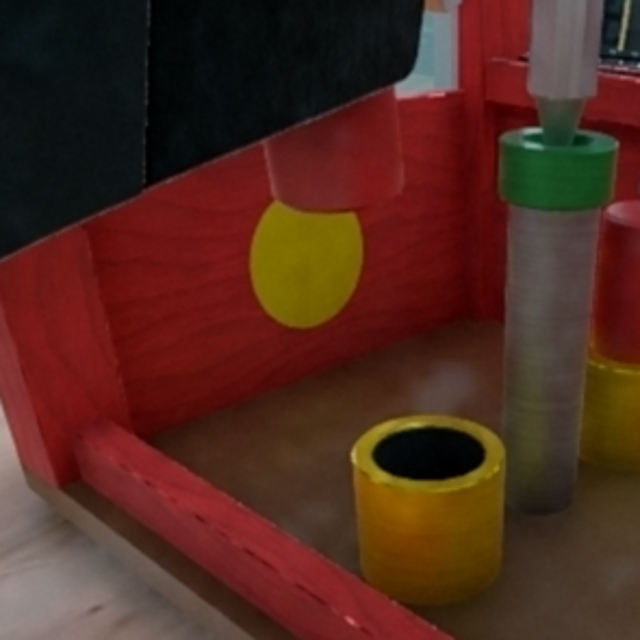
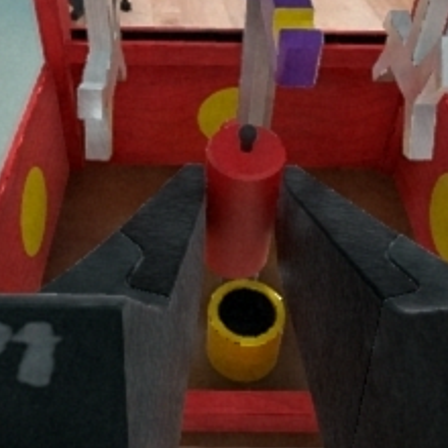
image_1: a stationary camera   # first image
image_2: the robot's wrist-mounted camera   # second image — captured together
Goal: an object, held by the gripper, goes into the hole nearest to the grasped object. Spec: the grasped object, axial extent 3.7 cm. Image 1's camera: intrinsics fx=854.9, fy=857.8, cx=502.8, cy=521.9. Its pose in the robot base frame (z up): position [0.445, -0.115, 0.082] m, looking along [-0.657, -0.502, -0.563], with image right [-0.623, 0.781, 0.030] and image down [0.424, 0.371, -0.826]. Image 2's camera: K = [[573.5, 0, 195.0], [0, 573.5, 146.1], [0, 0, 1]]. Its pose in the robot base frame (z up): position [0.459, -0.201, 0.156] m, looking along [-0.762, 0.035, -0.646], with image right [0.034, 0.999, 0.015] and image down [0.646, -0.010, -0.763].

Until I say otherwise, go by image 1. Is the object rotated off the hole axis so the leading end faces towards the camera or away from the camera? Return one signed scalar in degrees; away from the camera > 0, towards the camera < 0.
3
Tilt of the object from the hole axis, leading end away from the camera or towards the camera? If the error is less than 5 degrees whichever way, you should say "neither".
neither
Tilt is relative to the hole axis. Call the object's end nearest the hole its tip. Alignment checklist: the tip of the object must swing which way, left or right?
left
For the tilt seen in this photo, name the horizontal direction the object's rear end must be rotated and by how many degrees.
Right, 4°
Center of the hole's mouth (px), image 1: [429, 449]
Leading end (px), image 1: [340, 194]
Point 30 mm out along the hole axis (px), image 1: [424, 214]
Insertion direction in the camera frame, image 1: [-0.03, 0.83, 0.56]
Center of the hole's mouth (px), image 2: [246, 310]
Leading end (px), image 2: [234, 252]
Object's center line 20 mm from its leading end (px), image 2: [241, 192]
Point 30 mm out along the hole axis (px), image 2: [256, 234]
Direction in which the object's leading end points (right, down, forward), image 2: [-0.02, 0.71, 0.71]
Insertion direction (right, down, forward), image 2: [-0.01, 0.76, 0.65]
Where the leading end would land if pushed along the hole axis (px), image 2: [226, 335]
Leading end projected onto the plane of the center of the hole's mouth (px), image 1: [359, 455]
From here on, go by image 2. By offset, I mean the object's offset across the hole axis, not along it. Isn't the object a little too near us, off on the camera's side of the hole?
Yes
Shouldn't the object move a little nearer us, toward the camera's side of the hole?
No
